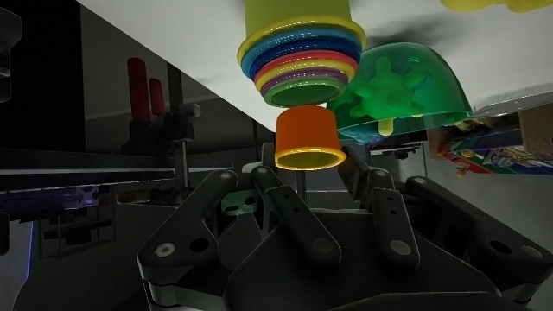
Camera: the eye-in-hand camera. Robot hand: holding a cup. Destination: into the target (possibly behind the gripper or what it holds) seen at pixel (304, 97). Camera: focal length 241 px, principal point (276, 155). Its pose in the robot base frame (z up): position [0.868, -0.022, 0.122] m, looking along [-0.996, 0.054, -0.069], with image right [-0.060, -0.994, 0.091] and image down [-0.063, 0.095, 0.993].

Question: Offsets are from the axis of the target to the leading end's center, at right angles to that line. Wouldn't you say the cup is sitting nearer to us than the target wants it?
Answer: No

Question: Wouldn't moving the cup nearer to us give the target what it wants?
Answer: Yes

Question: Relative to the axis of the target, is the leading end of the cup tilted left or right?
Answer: right

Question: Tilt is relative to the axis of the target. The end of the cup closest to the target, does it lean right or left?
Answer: It leans right.

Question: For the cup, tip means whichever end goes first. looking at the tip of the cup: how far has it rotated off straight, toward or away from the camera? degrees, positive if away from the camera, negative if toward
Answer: +14°

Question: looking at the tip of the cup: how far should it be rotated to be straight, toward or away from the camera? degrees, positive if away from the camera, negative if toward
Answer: -14°

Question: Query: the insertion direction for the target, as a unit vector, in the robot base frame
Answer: [0.00, 0.00, -1.00]

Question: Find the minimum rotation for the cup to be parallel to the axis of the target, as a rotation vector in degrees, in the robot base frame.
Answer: [4, -14, 0]

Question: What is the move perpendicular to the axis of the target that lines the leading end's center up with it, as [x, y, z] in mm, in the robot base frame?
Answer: [12.6, 0.4, 0.0]
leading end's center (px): (305, 117)
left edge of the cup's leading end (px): (278, 119)
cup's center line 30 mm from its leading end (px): (307, 156)
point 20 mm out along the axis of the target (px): (307, 126)
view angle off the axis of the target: 73°
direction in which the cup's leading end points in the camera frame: [-0.01, -0.95, 0.30]
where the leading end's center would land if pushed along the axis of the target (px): (303, 102)
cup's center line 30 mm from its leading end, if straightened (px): (309, 158)
